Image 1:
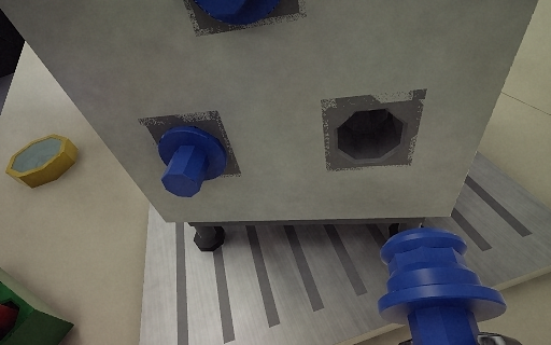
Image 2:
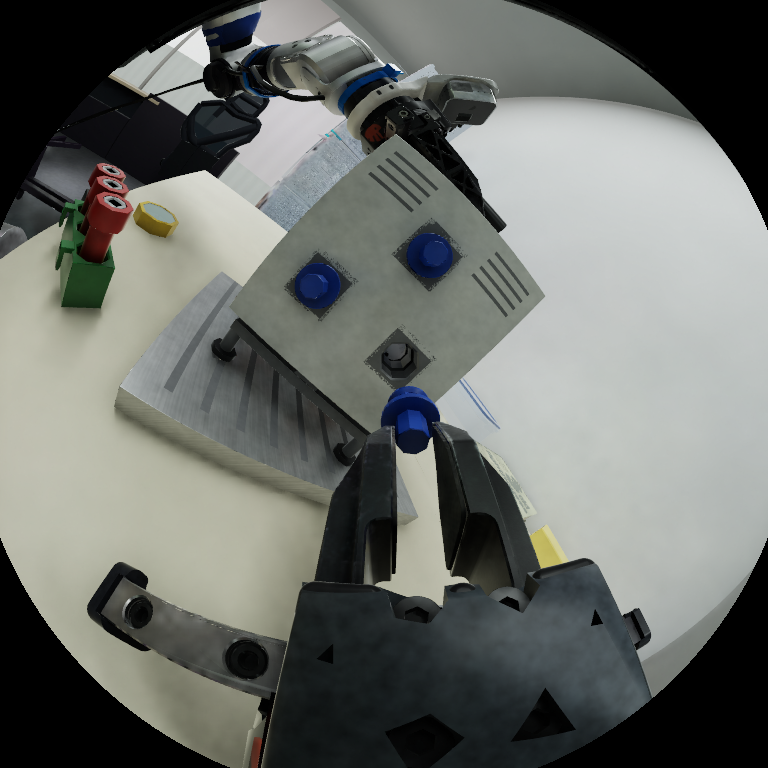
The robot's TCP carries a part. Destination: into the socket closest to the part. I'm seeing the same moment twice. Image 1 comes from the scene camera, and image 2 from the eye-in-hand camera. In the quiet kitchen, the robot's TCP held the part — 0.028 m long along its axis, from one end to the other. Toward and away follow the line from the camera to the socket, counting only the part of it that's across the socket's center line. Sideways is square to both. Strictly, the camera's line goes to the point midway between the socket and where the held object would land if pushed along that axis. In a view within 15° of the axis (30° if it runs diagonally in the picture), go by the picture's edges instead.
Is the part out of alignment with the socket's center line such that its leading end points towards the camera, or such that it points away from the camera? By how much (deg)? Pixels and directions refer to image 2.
Towards, 4°

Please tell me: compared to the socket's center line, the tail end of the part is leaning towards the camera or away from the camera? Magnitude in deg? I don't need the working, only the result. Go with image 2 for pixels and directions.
Away, 4°

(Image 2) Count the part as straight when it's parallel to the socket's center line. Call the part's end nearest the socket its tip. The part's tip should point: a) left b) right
a

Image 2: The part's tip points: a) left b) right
b

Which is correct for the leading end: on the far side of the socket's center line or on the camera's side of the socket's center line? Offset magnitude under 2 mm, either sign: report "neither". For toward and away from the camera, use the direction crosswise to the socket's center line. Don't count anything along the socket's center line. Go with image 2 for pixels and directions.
Far side

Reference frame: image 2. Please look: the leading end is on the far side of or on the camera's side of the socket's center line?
Far side

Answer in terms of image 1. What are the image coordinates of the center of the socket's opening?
[369, 138]

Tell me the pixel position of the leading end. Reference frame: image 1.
[418, 242]

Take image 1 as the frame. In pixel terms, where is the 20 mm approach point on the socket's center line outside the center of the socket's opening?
[378, 188]

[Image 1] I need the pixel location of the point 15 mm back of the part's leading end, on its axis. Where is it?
[438, 311]

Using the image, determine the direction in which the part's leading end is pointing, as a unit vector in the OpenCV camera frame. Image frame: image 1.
[0.05, -0.78, 0.63]

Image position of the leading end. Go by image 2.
[408, 402]

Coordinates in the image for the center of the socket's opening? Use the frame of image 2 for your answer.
[399, 361]

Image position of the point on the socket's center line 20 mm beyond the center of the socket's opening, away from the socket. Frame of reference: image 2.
[403, 373]

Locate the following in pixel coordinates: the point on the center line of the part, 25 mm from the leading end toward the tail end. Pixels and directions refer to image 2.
[412, 437]

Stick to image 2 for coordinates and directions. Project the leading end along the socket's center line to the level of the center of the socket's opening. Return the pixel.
[401, 378]

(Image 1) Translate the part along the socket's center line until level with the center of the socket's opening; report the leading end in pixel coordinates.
[393, 150]
